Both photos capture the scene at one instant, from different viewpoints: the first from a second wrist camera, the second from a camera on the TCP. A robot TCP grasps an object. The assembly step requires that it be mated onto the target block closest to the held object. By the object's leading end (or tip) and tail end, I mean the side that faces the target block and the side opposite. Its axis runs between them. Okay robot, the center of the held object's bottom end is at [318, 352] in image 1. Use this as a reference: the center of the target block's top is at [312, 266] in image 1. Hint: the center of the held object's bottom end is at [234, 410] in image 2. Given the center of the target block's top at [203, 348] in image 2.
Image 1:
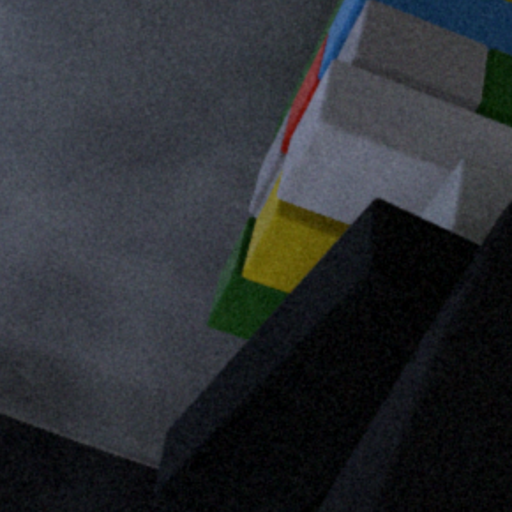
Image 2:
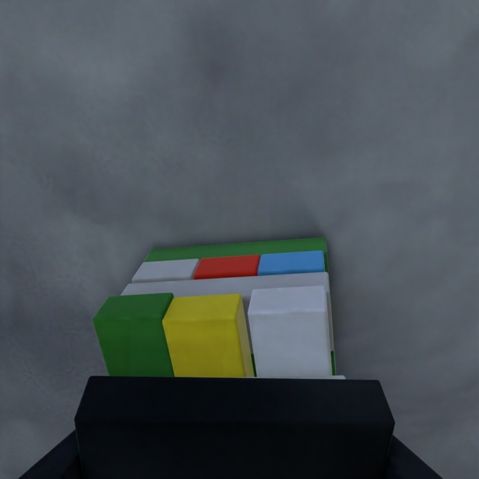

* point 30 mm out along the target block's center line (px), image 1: [266, 472]
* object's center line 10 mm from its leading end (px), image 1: [312, 423]
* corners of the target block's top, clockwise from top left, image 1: [274, 211], [392, 253], [346, 315], [237, 278]
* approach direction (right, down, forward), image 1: [0.17, -0.81, 0.57]
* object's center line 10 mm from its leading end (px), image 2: [234, 456]
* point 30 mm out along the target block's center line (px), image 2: [168, 459]
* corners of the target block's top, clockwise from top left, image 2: [159, 319], [236, 315], [246, 377], [173, 379]
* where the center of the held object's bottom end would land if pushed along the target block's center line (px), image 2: [245, 351]
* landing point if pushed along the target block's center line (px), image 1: [343, 232]
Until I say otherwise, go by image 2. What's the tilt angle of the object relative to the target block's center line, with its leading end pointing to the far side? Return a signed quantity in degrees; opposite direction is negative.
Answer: -1
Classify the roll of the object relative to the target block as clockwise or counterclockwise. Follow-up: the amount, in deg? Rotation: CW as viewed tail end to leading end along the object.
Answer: clockwise, 10°
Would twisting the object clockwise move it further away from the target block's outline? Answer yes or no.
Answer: Yes
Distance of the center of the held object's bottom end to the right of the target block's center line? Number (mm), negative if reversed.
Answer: 8.9
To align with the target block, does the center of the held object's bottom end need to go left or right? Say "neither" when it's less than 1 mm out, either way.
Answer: left
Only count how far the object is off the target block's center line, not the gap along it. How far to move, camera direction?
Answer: 2.2 mm away from the camera.
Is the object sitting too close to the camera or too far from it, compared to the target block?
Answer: Too close
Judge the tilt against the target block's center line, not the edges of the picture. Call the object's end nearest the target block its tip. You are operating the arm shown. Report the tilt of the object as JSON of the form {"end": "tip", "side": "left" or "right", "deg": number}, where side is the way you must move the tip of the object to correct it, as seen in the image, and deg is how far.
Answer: {"end": "tip", "side": "right", "deg": 9}
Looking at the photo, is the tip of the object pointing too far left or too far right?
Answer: It's pointing too far left.
